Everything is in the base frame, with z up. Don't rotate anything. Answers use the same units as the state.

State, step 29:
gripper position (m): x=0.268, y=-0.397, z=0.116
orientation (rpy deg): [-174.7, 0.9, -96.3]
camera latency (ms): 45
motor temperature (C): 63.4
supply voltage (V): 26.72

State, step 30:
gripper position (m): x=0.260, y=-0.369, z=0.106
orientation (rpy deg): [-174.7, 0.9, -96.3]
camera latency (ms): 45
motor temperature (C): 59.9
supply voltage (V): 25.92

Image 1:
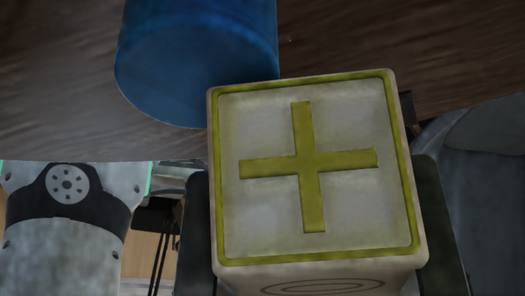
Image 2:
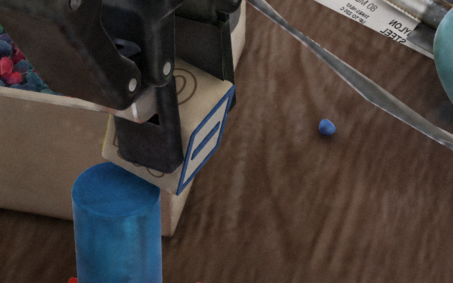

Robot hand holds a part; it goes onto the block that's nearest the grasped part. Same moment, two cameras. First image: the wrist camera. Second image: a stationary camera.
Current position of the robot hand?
x=0.260, y=-0.369, z=0.106
